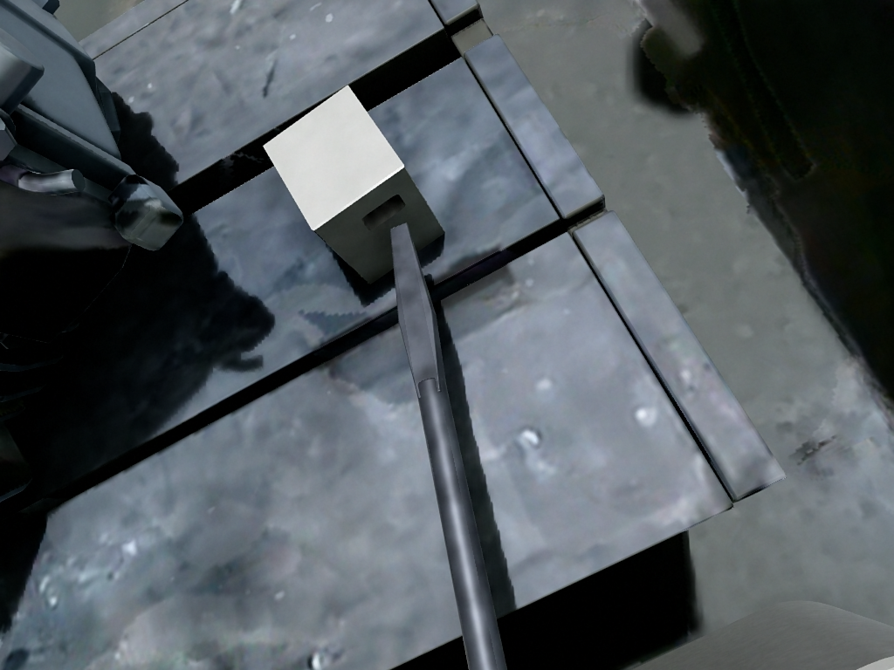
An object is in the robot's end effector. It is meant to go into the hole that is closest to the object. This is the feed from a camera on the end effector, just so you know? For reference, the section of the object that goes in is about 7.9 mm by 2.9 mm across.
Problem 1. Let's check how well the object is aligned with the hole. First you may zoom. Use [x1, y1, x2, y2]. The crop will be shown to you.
[340, 170, 470, 300]
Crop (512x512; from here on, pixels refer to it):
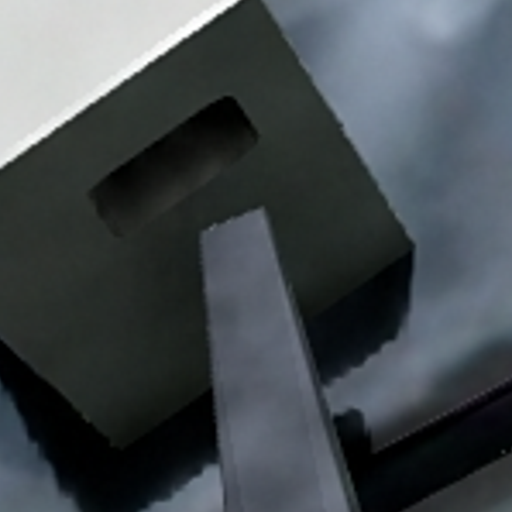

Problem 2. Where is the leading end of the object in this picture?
(232, 221)

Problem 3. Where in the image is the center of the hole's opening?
(173, 168)

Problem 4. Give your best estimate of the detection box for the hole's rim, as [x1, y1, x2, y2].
[78, 89, 264, 242]

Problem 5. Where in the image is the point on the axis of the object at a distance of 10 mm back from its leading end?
(256, 335)

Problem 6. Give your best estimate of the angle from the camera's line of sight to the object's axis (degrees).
50

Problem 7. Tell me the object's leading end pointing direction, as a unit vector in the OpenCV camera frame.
[-0.19, -0.84, 0.50]

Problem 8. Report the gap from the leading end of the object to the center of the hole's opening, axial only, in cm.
0.42

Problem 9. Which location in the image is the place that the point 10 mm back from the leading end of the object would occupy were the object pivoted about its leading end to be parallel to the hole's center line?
(302, 327)

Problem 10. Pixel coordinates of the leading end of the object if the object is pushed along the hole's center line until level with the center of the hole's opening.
(204, 178)

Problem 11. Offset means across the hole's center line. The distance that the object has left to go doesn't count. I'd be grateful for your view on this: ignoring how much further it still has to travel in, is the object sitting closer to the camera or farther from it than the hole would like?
farther

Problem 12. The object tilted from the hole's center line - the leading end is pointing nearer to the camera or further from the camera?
further

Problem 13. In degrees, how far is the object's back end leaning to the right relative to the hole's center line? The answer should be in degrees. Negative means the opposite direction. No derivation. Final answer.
-17

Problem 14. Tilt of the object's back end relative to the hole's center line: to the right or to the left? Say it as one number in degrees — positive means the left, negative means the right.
17

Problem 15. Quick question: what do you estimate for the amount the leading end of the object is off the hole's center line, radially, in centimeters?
0.34
